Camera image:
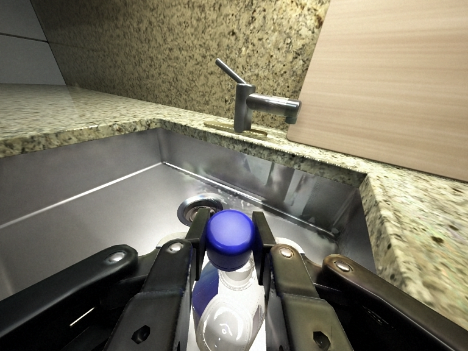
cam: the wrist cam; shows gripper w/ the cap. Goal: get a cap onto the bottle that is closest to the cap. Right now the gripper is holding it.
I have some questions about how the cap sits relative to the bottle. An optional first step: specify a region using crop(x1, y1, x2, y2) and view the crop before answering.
crop(160, 180, 280, 300)
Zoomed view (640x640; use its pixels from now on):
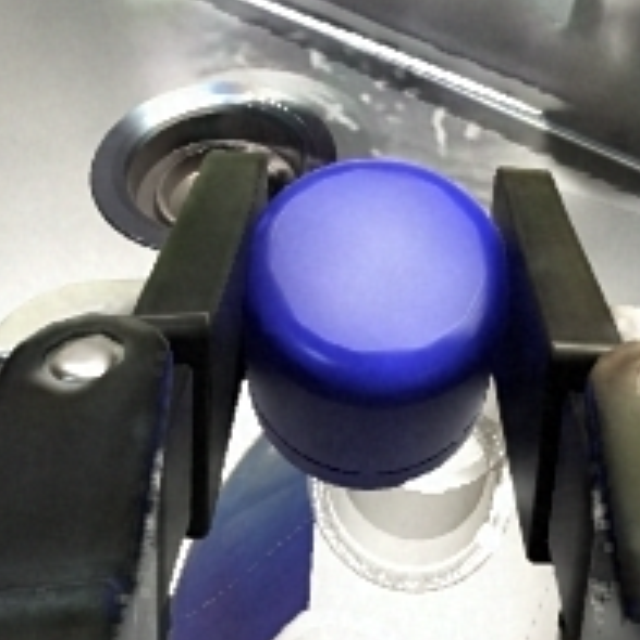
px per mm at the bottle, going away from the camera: 7.0
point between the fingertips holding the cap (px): (374, 230)
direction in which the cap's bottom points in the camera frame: [-0.07, 0.81, 0.58]
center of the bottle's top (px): (425, 391)
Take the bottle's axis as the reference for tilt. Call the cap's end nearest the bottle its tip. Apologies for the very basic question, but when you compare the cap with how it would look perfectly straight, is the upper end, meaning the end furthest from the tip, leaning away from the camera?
No
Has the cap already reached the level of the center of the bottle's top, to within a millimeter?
no
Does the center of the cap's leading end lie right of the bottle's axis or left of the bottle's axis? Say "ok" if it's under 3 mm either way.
left
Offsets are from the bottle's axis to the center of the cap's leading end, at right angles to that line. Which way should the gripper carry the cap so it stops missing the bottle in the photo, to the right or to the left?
It should carry it to the right.
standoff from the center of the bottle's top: 11.9 mm
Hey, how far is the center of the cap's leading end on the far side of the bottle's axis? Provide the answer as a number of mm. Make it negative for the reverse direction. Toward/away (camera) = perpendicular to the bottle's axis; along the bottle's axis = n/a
-4.6
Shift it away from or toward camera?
Away
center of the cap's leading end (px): (368, 359)
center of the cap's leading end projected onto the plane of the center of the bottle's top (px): (362, 414)
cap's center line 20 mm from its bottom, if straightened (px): (378, 251)
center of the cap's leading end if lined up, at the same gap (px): (434, 337)
